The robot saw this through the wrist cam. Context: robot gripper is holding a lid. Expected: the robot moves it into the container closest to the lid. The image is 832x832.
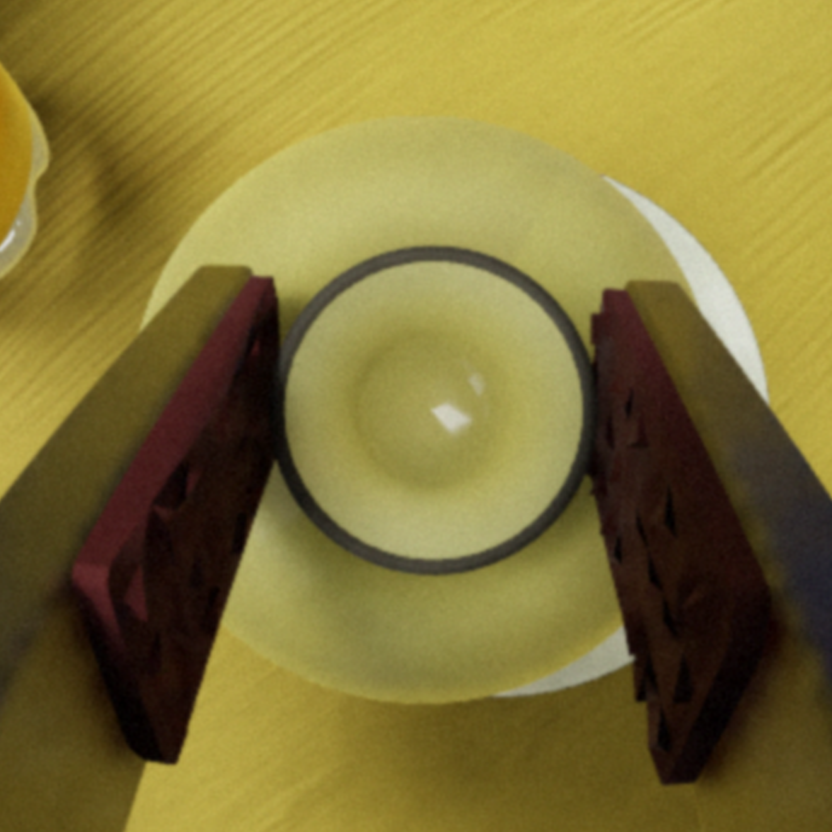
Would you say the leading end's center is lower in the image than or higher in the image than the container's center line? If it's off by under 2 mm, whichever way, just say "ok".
Higher
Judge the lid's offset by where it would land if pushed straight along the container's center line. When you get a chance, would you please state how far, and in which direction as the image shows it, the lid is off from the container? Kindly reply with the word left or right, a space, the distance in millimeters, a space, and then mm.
left 14.8 mm
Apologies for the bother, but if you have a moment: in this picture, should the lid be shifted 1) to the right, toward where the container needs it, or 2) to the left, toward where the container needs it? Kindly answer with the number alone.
1
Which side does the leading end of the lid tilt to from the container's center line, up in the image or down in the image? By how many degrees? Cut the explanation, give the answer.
0 degrees
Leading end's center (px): x=425, y=409
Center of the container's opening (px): x=514, y=426
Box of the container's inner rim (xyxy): [246, 165, 760, 682]
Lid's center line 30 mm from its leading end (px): x=434, y=410
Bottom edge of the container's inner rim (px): x=512, y=687
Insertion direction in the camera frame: [-0.07, 0.07, 1.00]
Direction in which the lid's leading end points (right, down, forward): [-0.07, 0.06, 1.00]
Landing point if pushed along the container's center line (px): x=421, y=409
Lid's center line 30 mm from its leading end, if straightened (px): x=434, y=409
